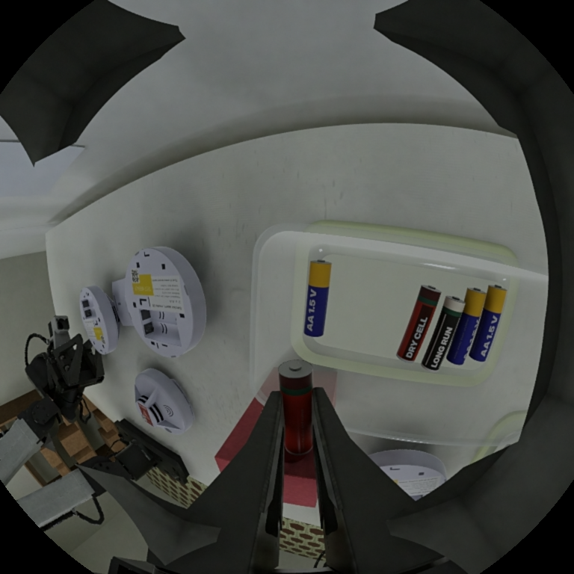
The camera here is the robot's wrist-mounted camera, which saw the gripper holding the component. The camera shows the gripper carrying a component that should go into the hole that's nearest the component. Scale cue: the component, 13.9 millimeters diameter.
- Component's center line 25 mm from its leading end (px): (297, 411)
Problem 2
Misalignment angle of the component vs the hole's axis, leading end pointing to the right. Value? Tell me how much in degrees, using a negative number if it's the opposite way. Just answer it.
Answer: 0
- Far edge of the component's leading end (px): (298, 435)
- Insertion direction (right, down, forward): [0.05, 0.98, 0.20]
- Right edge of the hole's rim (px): (307, 449)
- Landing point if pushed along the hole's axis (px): (298, 446)
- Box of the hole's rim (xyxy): [274, 439, 307, 463]
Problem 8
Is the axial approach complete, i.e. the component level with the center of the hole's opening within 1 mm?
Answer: Yes
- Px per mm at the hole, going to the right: 2.0
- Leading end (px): (298, 445)
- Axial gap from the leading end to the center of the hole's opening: 0.8 mm
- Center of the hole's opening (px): (290, 450)
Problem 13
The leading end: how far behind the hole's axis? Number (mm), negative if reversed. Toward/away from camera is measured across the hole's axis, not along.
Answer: 2.7
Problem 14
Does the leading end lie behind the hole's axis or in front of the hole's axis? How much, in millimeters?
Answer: 2.7 mm behind
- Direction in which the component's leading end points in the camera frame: [0.05, 0.97, 0.22]
